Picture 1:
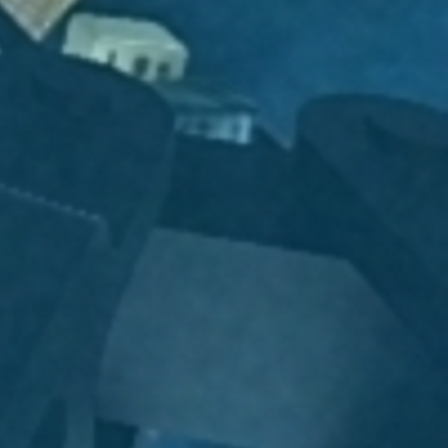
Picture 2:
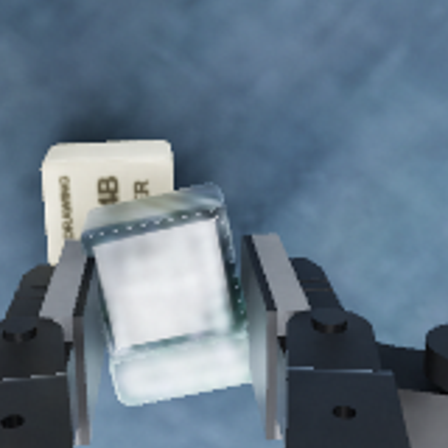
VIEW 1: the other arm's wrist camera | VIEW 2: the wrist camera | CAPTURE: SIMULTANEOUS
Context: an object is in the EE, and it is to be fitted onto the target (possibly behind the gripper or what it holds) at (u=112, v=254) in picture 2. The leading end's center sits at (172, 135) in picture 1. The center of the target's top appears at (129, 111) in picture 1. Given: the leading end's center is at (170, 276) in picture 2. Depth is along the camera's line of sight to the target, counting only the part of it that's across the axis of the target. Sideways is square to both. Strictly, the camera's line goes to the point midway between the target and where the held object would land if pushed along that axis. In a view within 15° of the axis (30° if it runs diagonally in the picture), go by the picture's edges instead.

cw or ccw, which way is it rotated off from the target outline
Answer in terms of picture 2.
ccw
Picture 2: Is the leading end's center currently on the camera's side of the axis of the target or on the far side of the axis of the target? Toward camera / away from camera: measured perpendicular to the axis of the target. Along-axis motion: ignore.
far side
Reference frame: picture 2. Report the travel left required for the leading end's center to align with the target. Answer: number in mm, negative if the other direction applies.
11.8
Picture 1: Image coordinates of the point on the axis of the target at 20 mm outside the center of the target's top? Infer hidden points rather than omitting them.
(171, 153)
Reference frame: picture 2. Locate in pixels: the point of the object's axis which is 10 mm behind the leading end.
(171, 296)
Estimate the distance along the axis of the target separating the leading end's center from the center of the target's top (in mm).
2.7
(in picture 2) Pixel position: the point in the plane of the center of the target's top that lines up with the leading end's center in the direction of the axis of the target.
(170, 271)
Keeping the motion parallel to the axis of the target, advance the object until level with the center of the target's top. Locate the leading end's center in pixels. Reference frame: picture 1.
(166, 130)
